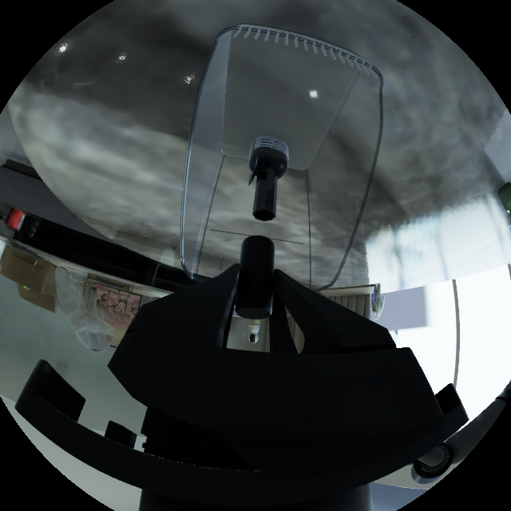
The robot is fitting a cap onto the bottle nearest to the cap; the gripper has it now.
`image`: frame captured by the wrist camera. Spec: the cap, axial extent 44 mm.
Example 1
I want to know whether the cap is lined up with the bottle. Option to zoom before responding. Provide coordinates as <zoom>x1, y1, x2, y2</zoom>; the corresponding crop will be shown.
<zoom>190, 190, 360, 360</zoom>
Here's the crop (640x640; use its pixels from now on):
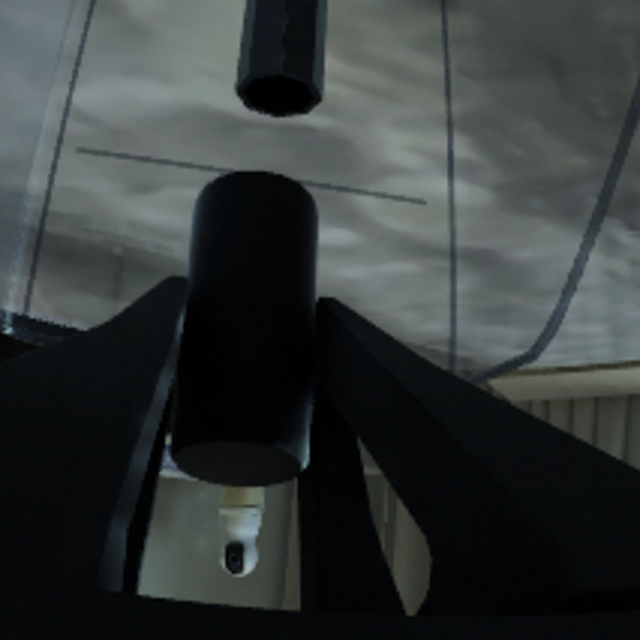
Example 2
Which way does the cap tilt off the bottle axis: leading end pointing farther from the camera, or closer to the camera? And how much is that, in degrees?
farther, 17 degrees
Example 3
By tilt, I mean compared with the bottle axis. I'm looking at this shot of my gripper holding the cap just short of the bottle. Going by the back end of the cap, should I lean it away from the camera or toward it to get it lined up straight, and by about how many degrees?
Away from the camera, 17°
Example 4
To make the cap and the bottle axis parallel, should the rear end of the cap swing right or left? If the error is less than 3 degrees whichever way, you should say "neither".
neither
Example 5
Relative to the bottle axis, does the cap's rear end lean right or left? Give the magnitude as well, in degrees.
right, 1 degree
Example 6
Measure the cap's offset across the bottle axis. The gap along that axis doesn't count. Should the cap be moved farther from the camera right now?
Yes
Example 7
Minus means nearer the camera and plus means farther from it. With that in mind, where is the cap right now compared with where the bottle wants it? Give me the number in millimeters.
-2.5 mm
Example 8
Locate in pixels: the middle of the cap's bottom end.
(255, 212)
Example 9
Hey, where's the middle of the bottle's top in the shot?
(278, 95)
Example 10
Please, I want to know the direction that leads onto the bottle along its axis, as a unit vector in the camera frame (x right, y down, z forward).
[0.09, -0.93, 0.36]
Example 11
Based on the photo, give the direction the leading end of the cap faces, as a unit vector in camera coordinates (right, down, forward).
[0.06, -0.79, 0.61]
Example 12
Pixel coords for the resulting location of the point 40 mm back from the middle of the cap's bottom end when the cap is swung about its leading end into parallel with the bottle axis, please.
(232, 457)
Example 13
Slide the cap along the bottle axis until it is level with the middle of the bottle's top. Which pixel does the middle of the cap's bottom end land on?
(267, 87)
